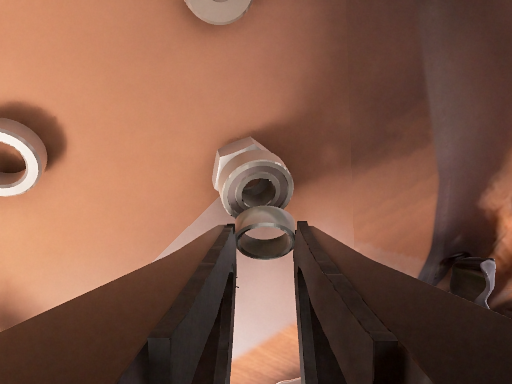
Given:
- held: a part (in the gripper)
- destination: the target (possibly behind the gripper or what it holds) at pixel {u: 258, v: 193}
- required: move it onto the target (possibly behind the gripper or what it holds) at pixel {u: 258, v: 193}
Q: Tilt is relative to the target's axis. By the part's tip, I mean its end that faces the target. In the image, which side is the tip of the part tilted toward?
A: Right
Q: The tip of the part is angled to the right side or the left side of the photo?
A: It is angled to the right side.
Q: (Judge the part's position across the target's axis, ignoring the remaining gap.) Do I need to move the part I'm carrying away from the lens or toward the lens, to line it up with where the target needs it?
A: I need to move it toward the lens.
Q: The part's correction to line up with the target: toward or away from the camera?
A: Toward
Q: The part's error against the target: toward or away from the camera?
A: Away
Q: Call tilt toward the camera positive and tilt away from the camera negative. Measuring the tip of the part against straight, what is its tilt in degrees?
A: +10°
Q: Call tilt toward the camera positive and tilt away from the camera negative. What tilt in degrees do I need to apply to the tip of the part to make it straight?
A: -10°
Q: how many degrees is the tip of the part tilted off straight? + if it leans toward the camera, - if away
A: +10°
